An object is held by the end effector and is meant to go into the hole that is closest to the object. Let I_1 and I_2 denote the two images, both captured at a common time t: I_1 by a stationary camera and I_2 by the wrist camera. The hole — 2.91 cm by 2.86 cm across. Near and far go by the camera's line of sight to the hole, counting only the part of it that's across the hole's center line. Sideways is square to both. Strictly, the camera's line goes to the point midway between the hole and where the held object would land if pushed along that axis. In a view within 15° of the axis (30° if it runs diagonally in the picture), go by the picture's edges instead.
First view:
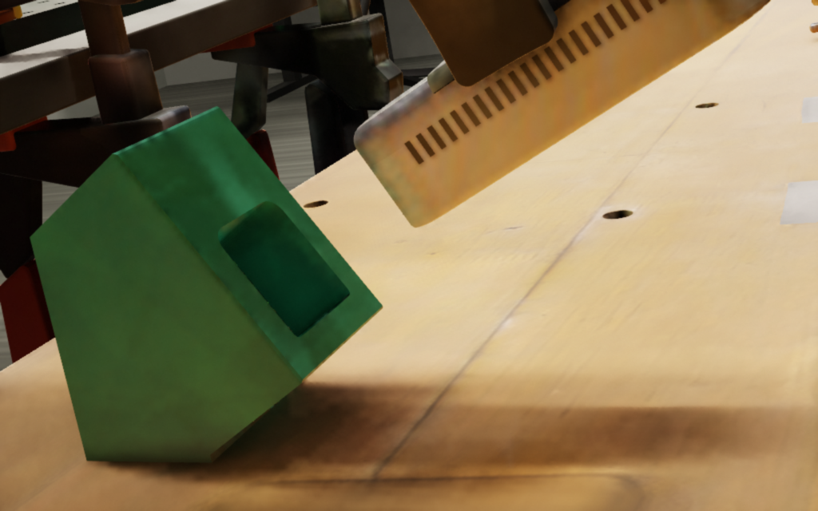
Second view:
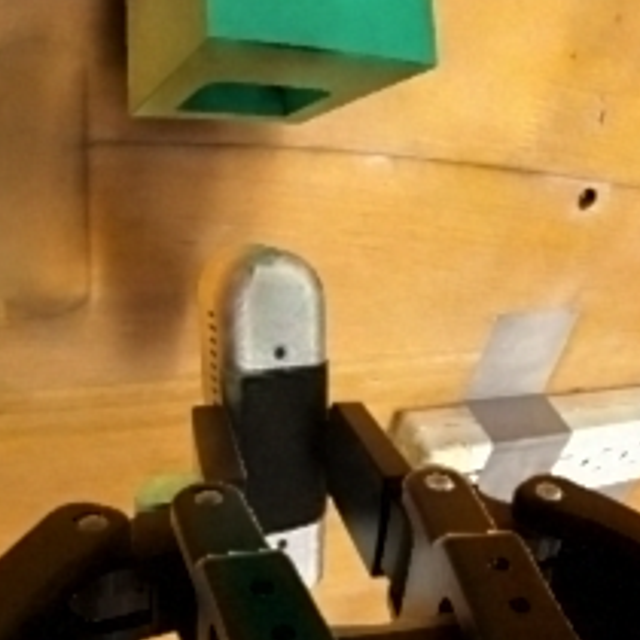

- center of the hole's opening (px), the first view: (284,265)
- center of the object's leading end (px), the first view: (384,179)
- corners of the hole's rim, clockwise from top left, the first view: (210,233), (271,196), (351,293), (298,339)
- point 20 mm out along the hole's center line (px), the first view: (344,214)
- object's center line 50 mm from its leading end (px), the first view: (579,49)
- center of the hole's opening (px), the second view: (251,100)
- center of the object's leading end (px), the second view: (257,245)
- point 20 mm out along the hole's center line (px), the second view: (254,189)
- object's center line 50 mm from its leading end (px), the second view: (265,461)
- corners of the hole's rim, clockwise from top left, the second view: (170,111), (209,80), (339,91), (284,117)
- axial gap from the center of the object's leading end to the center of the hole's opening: 32.4 mm
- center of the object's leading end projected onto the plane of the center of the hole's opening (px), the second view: (253,100)
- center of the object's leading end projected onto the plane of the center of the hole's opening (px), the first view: (285,264)

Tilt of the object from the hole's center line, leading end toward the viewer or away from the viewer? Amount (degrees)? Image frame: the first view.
toward, 4°

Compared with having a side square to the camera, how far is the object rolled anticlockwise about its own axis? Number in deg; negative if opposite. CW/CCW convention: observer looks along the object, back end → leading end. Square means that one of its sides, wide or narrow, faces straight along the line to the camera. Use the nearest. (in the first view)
5

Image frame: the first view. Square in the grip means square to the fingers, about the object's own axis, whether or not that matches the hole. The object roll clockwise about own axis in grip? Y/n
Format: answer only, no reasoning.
yes

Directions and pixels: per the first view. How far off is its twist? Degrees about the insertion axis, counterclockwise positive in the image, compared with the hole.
+5

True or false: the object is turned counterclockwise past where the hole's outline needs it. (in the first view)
True

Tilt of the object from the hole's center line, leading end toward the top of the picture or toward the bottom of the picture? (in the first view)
up

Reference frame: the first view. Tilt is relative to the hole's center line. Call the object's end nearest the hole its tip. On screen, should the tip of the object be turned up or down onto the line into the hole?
down

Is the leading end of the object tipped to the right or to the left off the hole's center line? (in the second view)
left

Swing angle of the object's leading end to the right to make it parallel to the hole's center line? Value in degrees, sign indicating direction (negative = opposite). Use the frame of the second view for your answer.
2

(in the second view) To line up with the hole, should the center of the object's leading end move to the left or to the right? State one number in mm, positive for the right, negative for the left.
-0.6

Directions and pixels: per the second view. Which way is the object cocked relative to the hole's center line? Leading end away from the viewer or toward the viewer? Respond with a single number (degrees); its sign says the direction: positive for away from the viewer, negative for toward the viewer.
-7
